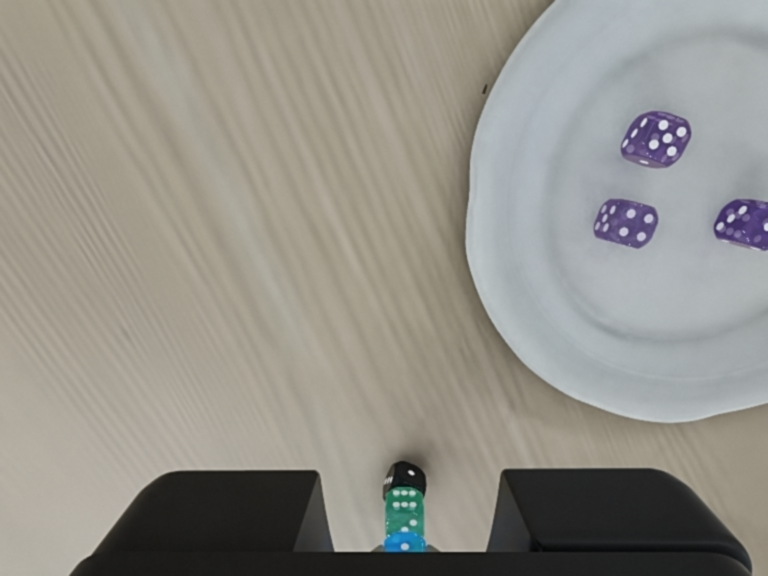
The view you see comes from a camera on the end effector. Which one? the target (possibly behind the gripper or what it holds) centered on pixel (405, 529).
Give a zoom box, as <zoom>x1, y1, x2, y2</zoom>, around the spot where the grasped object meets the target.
<zoom>360, 476, 460, 576</zoom>
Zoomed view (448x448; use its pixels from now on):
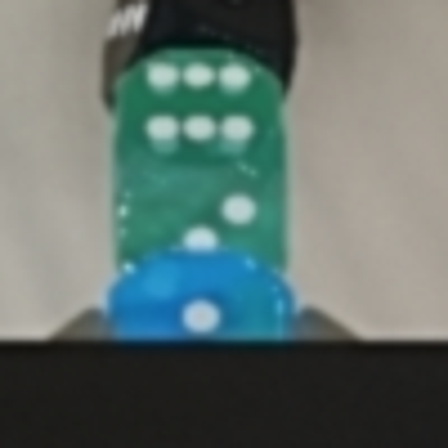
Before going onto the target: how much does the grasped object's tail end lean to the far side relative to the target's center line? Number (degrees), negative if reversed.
0
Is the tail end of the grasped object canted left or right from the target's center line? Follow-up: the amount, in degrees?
0°
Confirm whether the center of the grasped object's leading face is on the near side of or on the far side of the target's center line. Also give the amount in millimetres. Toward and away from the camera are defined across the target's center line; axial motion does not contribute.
far side, 1.8 mm
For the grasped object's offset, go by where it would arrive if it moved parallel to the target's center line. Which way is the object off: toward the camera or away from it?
Away from the camera, 1.8 mm.
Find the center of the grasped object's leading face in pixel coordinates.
(200, 317)
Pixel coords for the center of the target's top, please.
(201, 241)
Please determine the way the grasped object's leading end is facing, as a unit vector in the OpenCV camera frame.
[0.03, -0.22, 0.97]
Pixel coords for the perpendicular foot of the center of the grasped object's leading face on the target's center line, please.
(203, 298)
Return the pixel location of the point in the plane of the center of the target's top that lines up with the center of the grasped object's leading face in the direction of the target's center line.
(198, 259)
